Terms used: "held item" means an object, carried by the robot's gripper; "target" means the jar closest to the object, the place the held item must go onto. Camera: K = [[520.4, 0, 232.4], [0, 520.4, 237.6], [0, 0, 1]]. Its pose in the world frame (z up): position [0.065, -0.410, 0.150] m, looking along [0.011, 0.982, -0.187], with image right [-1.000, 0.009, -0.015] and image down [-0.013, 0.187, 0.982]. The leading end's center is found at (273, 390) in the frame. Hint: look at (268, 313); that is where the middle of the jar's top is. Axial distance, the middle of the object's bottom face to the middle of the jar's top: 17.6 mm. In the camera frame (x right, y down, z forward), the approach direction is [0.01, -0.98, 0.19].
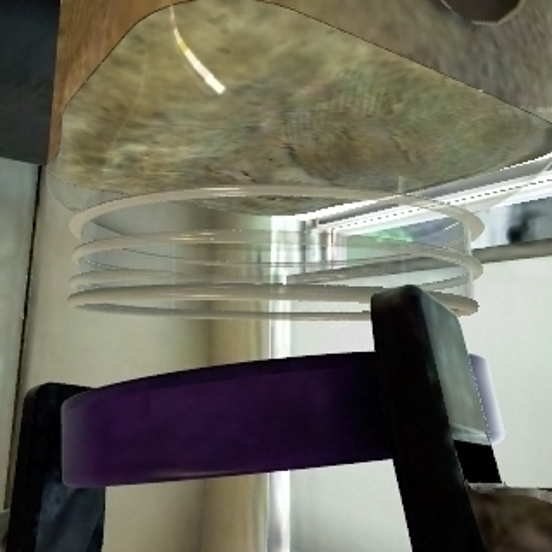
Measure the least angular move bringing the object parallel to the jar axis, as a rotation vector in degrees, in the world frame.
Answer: [-12, 6, 0]
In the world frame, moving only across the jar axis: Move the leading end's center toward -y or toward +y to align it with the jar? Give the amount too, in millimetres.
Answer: Hard to tell from this view: probably between 25.0 mm -y and 2.0 mm -y. A closer look or another angle would help.
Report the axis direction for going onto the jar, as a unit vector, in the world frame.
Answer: [0.00, 0.00, -1.00]
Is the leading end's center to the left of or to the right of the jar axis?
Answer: right
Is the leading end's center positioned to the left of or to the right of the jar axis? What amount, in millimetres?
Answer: right, 1.3 mm
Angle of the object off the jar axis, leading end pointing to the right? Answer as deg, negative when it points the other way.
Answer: -7
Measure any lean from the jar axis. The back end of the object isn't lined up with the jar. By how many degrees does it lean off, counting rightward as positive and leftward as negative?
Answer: +7°
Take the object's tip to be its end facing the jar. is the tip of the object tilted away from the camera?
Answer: yes
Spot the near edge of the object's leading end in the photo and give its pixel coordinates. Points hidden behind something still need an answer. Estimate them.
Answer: (267, 357)
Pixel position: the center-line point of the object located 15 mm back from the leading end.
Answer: (281, 458)
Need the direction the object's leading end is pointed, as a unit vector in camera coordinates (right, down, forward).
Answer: [-0.09, -0.92, 0.38]
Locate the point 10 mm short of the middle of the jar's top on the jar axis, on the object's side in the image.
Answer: (268, 358)
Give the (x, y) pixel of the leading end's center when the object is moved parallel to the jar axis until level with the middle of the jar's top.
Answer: (273, 315)
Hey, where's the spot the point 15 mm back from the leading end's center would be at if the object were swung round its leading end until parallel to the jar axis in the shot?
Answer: (273, 456)
